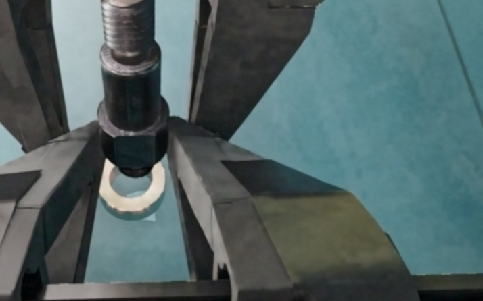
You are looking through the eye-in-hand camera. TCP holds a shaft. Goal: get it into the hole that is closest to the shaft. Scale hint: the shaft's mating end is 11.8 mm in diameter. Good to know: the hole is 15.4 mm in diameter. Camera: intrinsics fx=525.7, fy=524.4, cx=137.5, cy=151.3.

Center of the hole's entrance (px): [130, 178]
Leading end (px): [135, 165]
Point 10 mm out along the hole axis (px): [129, 166]
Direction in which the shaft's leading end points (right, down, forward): [0.02, 0.58, 0.81]
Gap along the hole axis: 21.7 mm
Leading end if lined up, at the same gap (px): [127, 150]
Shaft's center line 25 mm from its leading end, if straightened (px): [131, 125]
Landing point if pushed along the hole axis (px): [137, 191]
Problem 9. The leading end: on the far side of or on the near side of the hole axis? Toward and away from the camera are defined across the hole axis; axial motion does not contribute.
Near side
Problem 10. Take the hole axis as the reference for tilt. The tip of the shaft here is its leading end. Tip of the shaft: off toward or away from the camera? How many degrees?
Toward, 8.3°
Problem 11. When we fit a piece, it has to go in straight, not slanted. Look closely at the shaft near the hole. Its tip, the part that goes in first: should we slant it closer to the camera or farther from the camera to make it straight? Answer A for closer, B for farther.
B
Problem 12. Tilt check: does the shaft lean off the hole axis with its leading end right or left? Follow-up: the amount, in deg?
1.4 degrees left
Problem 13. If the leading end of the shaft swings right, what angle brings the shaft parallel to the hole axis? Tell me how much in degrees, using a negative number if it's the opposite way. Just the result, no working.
1.4
